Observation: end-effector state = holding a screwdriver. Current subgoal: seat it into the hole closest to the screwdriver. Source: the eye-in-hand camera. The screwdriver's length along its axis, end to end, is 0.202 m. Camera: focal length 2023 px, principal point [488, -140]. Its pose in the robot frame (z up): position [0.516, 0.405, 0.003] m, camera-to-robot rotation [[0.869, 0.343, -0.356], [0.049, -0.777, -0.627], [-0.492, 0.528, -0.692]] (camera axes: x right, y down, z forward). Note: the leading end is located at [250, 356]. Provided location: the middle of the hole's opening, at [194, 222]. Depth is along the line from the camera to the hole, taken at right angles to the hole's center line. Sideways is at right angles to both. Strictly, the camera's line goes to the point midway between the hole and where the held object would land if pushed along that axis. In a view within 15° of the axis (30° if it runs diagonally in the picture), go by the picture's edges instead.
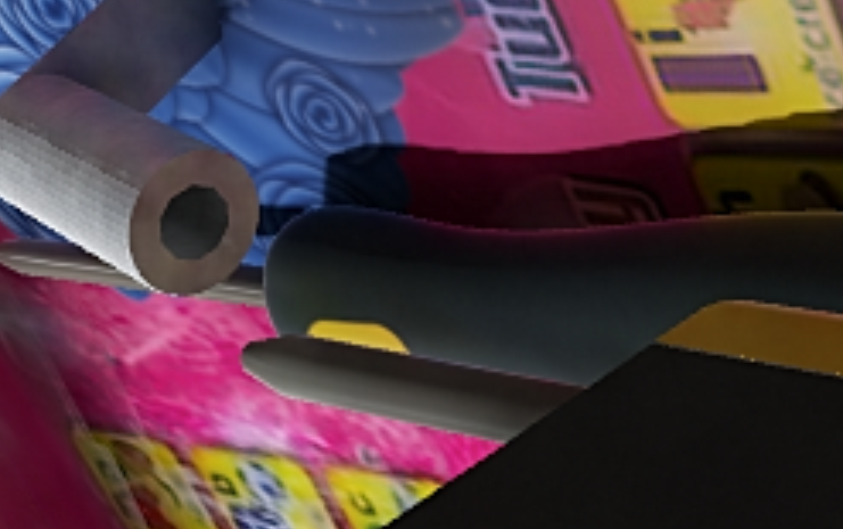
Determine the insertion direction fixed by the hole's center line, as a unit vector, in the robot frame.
[-0.85, -0.42, -0.31]
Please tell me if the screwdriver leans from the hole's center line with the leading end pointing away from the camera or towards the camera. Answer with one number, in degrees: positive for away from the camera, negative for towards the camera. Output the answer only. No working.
-7
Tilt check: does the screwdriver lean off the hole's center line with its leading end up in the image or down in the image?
Down
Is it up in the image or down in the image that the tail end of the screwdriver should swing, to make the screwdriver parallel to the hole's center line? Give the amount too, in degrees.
13° down
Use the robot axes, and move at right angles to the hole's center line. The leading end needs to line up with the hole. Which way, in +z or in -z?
-z
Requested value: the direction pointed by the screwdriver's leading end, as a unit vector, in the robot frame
[-0.89, -0.45, -0.05]
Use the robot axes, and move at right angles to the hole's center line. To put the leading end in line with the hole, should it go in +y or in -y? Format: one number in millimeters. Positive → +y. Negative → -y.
6.0
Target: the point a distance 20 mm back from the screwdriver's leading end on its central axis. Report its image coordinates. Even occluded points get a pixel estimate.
[396, 386]
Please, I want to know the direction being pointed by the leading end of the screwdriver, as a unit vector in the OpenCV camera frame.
[-0.77, 0.01, 0.63]
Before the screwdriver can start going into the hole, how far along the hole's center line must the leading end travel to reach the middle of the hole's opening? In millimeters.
18.7 mm
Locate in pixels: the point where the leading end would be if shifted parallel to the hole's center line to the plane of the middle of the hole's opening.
[162, 302]
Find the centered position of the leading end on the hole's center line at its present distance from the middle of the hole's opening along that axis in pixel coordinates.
[285, 271]
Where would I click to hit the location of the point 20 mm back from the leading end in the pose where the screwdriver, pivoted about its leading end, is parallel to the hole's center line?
[360, 423]
